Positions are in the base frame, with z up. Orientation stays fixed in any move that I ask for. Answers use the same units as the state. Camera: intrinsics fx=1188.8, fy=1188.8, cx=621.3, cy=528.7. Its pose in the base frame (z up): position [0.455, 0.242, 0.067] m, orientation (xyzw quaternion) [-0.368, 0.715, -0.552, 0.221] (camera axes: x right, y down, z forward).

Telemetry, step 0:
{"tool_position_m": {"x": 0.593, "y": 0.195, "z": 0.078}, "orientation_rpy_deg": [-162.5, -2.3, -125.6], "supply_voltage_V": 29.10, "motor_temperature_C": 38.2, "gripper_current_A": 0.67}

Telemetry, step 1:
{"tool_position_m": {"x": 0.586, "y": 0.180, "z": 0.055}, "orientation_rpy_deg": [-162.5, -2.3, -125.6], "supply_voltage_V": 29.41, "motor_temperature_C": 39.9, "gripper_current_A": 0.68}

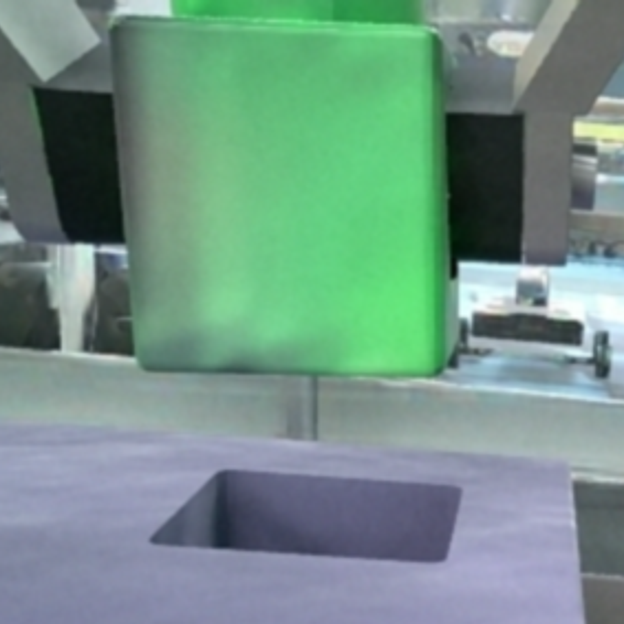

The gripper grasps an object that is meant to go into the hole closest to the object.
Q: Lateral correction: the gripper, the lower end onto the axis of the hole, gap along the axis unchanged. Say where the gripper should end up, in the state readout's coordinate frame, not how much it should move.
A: {"x": 0.589, "y": 0.178, "z": 0.055}

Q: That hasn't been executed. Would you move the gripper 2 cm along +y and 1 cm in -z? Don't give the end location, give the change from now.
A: {"x": 0.000, "y": 0.020, "z": -0.010}
